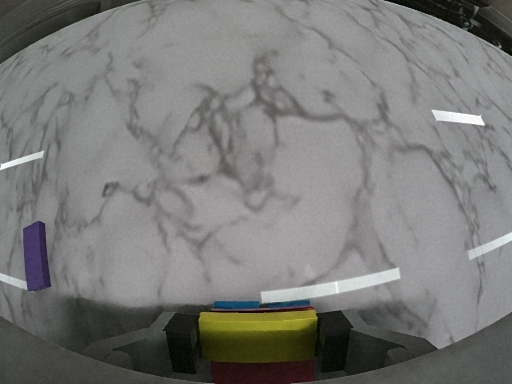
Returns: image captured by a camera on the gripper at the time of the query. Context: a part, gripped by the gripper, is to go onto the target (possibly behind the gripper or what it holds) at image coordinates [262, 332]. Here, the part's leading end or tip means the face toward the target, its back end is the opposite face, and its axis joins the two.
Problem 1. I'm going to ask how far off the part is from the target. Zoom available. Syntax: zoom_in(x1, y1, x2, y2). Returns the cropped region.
zoom_in(130, 194, 320, 384)
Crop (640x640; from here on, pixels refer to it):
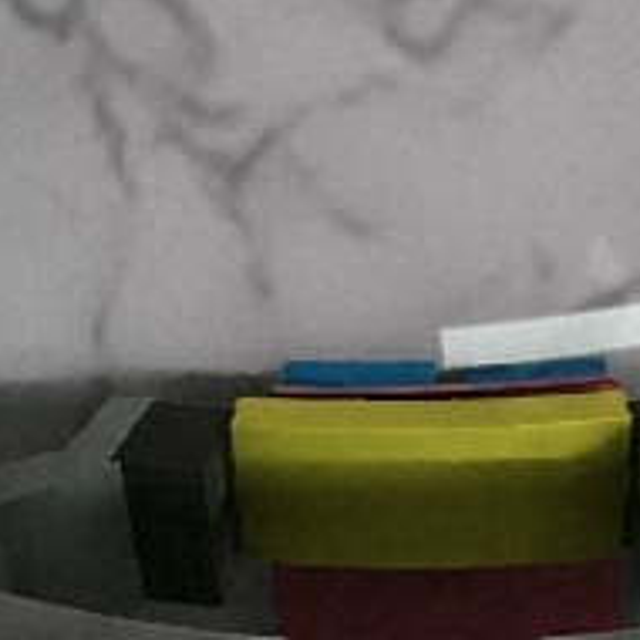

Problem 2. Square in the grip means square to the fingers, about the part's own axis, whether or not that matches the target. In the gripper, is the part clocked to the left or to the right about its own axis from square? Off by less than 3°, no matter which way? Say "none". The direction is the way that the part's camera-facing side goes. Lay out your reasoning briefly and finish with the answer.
Across its leading end, its midline runs from [245, 466] to [619, 460]
Square in the fingers, that would run from [245, 465] to [619, 460]
So it's rolled about 0°
=> none

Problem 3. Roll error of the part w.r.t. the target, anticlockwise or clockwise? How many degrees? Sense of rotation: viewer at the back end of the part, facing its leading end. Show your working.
Across its leading end, its midline runs from [245, 466] to [619, 460]
Matched to the target, that would run from [245, 468] to [619, 457]
So it's rolled about 1° clockwise
=> clockwise, 1°

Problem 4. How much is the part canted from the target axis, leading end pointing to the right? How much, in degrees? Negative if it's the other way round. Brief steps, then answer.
Leading end at [432, 471]
10 mm back along its center line: [432, 519]
If it were straight, that would be at [432, 490]
The difference has a component of 0.2 px to the left
At about 9.8 px/mm, that's 0.2 / 9.8 = 0.0 mm
Its back end leans asin(0.0 / 10) = 0° that way
=> 0

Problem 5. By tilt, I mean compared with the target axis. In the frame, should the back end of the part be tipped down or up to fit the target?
up

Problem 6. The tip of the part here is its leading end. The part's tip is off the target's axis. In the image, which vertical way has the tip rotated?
Up

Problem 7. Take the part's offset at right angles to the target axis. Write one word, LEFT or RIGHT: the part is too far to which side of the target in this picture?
LEFT

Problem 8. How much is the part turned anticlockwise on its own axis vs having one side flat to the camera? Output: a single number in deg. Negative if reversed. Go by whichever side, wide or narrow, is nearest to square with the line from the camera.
1

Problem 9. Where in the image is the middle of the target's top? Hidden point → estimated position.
[446, 466]

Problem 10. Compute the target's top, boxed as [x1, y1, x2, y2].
[264, 376, 626, 540]

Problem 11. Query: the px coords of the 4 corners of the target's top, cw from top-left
[264, 389], [621, 376], [626, 526], [270, 540]

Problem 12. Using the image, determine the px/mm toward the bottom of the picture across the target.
7.7

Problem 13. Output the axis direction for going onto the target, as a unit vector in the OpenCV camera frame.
[0.01, 0.37, 0.93]

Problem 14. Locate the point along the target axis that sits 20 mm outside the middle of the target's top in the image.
[450, 507]

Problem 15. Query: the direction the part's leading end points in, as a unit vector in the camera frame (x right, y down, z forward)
[0.01, 0.03, 1.00]

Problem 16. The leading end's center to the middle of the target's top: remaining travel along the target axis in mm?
Unclear when looking along the axis: roughly 0 to 8 mm. A side view would help.

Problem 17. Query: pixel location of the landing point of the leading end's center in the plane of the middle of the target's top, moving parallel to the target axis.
[432, 462]
